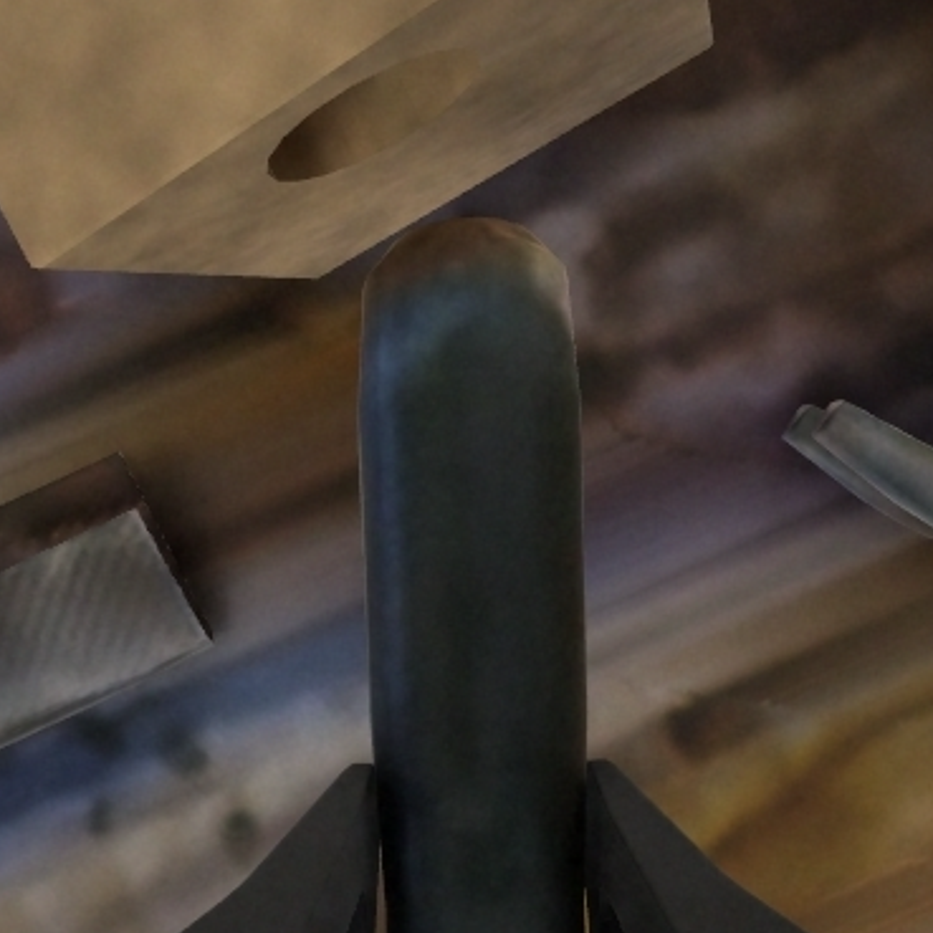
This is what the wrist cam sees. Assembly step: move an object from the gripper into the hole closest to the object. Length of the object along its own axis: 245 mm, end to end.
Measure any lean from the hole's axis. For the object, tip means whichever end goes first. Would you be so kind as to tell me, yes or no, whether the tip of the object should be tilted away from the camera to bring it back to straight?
No
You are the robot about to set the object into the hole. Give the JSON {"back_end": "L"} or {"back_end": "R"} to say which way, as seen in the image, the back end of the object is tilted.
{"back_end": "L"}
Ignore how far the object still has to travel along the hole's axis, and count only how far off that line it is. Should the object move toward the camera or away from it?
toward
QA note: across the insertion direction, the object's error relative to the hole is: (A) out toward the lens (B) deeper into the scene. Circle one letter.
B
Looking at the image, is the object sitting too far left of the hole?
No
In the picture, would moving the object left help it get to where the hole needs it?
Yes
